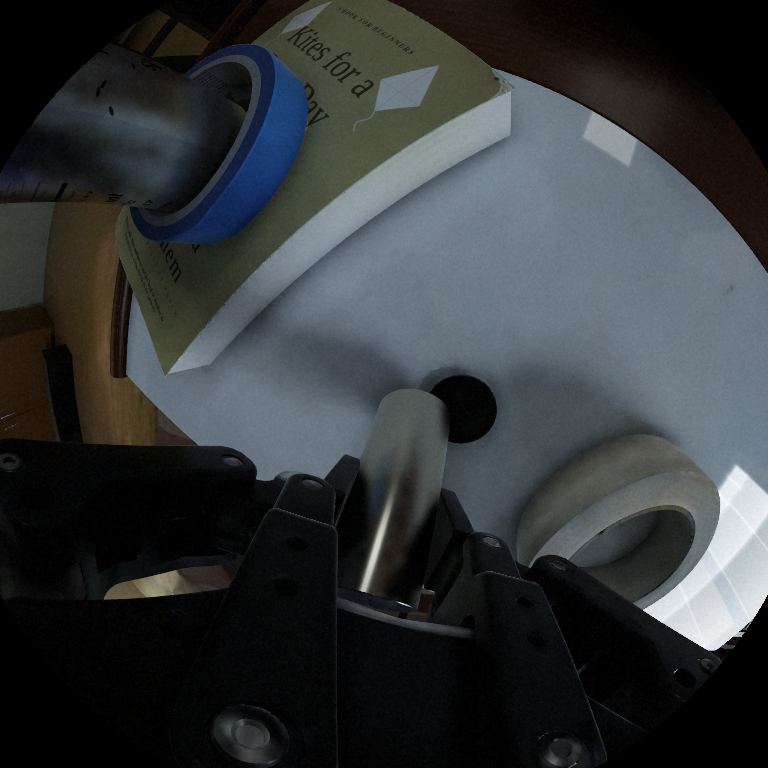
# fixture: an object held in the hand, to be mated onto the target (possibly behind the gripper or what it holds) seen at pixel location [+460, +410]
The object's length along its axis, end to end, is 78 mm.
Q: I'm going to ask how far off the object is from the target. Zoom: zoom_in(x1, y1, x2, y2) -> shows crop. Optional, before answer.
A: zoom_in(300, 300, 620, 620)
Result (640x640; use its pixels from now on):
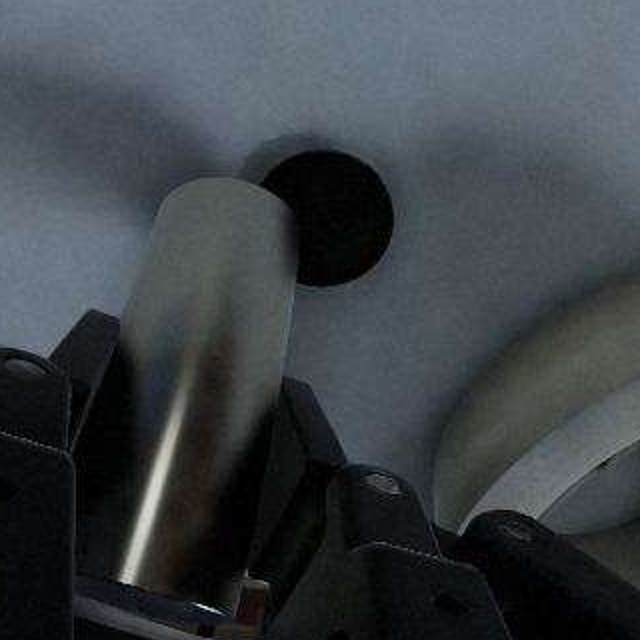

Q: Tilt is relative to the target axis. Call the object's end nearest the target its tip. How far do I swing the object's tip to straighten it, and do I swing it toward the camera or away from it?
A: 24°, away from the camera

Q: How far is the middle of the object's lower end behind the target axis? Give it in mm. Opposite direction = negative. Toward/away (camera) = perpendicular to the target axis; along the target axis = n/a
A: 5

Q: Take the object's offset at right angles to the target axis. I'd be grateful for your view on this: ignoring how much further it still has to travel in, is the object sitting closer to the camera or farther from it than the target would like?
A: farther

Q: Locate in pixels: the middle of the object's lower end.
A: (228,232)

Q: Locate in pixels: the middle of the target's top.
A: (321,221)

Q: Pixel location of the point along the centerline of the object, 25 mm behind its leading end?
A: (205,326)

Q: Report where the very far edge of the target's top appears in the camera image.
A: (300,284)

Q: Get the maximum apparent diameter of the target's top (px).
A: 144

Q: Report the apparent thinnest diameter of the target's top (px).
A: 135

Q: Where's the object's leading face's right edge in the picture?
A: (299,248)

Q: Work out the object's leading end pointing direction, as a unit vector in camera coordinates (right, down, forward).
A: [0.24, -0.64, 0.73]

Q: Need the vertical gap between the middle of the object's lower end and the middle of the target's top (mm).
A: 9

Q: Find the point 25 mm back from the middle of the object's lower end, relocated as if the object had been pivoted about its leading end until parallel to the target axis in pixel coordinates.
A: (202,283)

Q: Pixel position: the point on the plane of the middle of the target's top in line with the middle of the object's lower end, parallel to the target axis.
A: (235,218)

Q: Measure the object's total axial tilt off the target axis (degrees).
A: 24
